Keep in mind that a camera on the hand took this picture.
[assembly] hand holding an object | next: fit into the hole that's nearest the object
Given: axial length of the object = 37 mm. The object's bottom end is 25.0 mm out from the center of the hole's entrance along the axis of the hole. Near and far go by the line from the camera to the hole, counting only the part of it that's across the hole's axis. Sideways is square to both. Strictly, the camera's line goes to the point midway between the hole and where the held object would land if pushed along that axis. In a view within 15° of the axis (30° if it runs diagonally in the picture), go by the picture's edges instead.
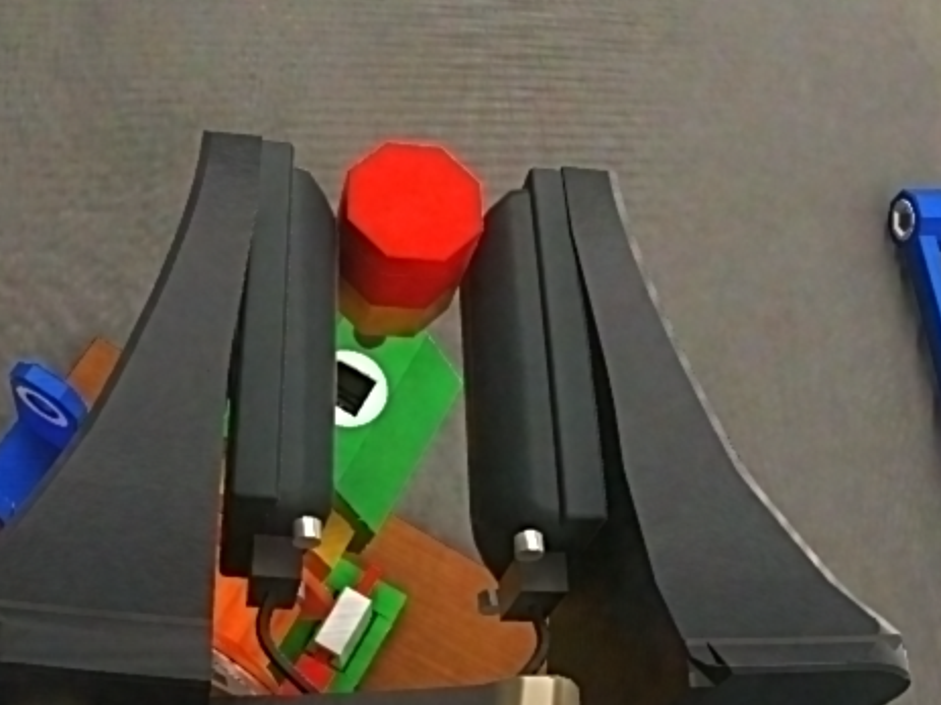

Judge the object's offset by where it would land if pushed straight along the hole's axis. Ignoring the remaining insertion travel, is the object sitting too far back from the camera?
No.

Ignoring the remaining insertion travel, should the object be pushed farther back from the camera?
Yes.

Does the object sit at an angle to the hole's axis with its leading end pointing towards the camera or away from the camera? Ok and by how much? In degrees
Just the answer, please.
towards, 1°

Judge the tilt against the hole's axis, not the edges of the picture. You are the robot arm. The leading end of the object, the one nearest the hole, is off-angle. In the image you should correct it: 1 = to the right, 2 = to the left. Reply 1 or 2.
2
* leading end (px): (367, 338)
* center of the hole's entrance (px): (347, 387)
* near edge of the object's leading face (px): (362, 352)
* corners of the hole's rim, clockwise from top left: (339, 361), (375, 382), (354, 414), (319, 393)
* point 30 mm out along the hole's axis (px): (380, 307)
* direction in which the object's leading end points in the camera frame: [-0.11, 0.51, 0.85]
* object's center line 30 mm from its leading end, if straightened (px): (409, 236)
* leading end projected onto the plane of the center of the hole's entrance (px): (341, 402)
